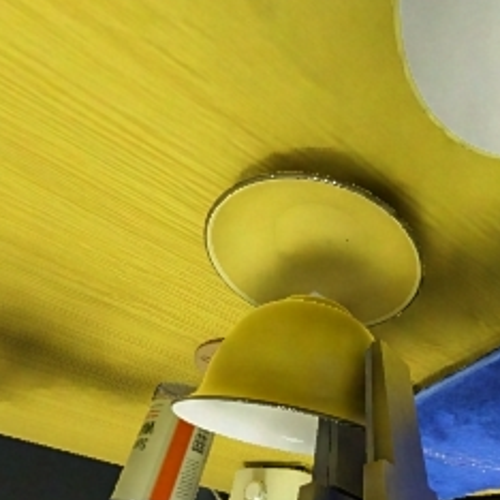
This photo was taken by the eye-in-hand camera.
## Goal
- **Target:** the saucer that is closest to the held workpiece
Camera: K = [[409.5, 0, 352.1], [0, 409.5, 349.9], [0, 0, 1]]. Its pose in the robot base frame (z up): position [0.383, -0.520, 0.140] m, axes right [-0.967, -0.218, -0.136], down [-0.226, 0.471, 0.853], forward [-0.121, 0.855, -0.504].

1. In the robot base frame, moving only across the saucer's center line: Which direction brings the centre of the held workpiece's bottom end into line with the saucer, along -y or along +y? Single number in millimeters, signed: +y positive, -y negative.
-14.4

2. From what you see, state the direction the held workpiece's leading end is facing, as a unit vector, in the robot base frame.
[-0.01, -0.13, -0.99]

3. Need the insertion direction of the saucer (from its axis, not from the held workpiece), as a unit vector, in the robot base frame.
[0.00, 0.00, -1.00]

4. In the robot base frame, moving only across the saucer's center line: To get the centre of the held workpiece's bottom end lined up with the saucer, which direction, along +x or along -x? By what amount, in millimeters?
5.6 mm +x

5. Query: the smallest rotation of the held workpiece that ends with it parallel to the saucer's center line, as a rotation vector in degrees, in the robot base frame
[8, -1, 0]

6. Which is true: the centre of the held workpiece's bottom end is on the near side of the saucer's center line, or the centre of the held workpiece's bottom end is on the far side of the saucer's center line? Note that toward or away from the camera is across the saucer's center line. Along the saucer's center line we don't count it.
far side

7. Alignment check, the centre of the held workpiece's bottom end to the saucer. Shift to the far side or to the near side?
near side

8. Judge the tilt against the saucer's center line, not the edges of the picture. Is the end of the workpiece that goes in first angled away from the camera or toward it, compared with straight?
toward

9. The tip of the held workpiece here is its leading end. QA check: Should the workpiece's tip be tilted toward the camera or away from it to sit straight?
The tip should be tilted 8° away from the camera.

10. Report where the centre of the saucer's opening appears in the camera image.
(313, 270)

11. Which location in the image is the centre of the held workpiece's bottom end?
(316, 314)

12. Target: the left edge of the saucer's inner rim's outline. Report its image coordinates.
(209, 243)

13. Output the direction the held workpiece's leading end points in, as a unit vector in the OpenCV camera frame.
[0.17, -0.91, 0.39]

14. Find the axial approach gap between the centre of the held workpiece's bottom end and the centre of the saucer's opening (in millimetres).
12.3

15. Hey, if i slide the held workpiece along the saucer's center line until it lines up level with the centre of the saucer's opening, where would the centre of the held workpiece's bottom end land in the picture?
(321, 293)

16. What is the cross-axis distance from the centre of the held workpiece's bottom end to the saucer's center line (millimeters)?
15.5
